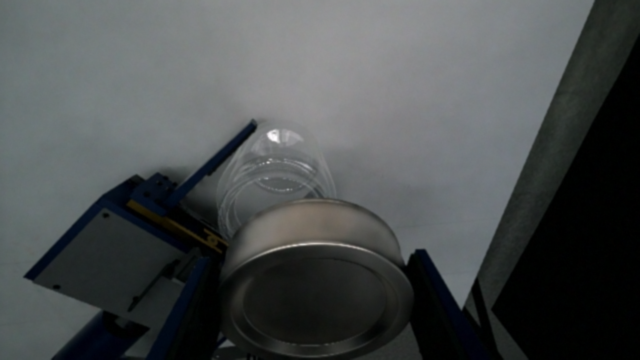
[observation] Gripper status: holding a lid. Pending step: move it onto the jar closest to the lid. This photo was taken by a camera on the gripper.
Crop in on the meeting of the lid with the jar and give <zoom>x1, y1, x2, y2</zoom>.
<zoom>160, 80, 440, 360</zoom>
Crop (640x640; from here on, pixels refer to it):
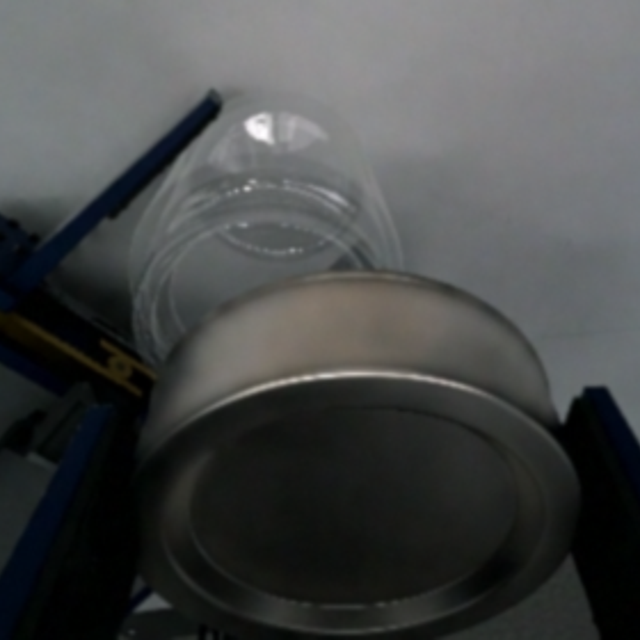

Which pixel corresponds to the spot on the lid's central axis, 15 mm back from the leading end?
[355, 507]

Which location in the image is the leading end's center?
[353, 430]

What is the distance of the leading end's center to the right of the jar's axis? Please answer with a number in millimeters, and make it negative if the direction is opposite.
+17.8

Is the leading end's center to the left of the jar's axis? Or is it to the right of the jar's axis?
Right

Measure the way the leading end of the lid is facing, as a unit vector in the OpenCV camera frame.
[-0.04, -0.48, 0.88]

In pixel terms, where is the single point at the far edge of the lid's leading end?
[347, 544]

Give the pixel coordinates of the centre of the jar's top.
[266, 334]

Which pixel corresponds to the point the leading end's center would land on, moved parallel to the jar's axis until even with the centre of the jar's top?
[341, 329]

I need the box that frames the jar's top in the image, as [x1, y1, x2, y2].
[133, 220, 392, 426]

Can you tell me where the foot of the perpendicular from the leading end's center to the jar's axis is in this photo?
[256, 439]

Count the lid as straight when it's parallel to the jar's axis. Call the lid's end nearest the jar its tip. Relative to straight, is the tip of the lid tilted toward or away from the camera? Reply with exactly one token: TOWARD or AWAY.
TOWARD

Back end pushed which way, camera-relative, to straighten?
Toward the camera.

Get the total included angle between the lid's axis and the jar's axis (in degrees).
5
